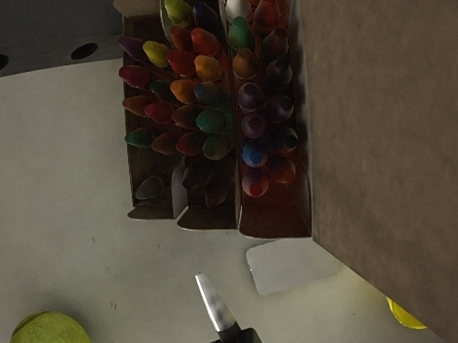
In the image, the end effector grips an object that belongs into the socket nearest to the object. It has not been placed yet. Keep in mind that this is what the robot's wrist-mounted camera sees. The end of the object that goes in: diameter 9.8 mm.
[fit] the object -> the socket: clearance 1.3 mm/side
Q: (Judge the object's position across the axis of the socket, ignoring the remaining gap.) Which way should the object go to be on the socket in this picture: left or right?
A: left
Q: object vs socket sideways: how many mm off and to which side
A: 3 mm, right
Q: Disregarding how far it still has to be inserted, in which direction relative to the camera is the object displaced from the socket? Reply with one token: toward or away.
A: toward
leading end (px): [198, 273]
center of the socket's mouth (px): [84, 51]
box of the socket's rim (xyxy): [70, 42, 98, 59]
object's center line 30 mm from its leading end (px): [231, 334]
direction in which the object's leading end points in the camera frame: [-0.43, -0.90, -0.10]
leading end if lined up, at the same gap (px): [188, 270]
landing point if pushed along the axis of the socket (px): [87, 38]
